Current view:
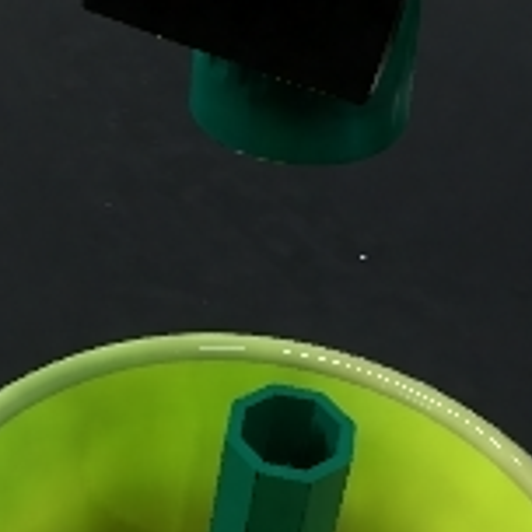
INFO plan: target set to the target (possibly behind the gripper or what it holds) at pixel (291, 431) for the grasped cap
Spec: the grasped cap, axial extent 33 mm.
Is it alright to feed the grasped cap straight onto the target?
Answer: No. Tilt the grasped cap's top 3.9° right and 3.3° toward the camera, pivoting on its lower end. Shift the grasped cap 4.4 mm right and 0.9 mm away from the camera. Then guide it straight on.
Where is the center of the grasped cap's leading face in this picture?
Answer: (299, 110)
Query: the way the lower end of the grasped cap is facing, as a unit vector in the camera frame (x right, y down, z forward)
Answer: [-0.03, 0.78, 0.62]
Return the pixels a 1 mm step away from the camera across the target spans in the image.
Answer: 7.5
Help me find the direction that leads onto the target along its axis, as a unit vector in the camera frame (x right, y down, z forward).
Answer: [-0.08, 0.74, 0.67]
